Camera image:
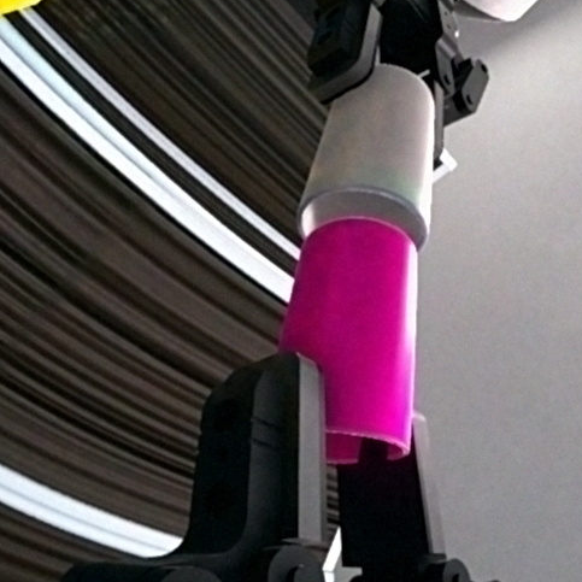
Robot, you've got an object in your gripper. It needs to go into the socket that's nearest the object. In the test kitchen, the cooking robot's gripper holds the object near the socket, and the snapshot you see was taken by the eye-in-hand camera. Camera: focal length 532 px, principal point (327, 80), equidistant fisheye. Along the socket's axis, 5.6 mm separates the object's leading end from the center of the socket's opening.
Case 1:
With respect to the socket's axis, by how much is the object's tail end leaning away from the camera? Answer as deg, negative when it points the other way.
0
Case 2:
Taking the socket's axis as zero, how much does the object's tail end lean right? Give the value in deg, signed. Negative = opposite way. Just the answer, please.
4
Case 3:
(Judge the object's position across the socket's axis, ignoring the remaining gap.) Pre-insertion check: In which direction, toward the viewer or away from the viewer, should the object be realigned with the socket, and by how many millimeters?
Away from the viewer, 2 mm
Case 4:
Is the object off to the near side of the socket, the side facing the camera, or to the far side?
near
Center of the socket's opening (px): (361, 231)
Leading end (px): (360, 244)
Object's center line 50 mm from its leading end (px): (341, 431)
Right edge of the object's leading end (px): (411, 249)
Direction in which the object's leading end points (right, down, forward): [0.11, -0.60, 0.79]
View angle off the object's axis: 55°
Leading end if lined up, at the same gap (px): (358, 248)
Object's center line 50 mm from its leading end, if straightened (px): (325, 428)
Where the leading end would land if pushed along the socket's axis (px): (362, 228)
